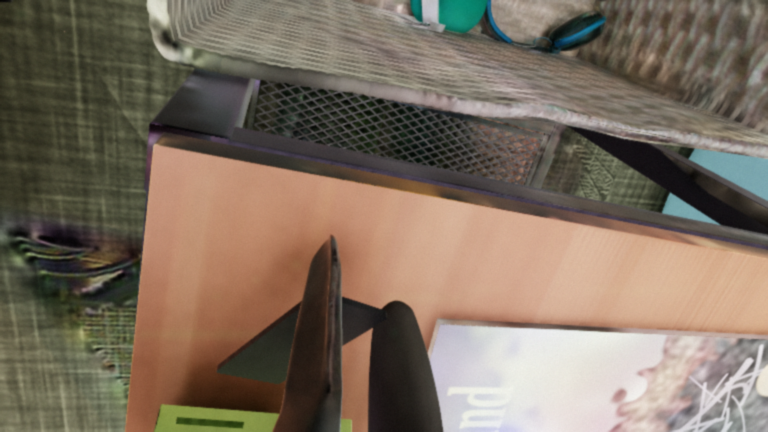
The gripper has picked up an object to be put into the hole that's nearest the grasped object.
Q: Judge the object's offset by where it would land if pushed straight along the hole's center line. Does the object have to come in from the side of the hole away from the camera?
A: Yes
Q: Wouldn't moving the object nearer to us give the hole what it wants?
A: Yes
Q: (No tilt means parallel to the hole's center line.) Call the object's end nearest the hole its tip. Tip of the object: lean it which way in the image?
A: Right
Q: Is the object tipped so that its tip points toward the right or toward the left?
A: Its tip points toward the left.
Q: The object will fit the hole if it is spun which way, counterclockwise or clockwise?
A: clockwise
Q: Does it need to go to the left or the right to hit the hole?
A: left
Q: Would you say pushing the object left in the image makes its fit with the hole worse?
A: No
